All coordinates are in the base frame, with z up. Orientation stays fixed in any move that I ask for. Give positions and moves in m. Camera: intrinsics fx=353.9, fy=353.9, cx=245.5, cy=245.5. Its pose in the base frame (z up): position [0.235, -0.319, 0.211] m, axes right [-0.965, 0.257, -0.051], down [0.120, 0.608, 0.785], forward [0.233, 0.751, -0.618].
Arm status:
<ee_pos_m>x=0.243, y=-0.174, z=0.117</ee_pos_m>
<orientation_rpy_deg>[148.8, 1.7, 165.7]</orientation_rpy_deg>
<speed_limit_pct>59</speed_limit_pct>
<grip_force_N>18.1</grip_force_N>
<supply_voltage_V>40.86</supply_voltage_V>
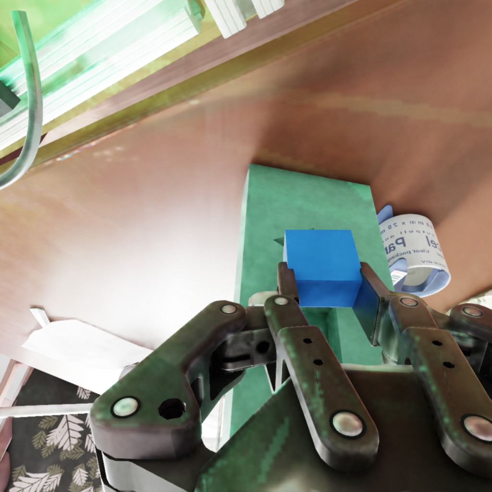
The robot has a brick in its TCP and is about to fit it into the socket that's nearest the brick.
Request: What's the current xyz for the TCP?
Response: x=0.243, y=-0.174, z=0.117
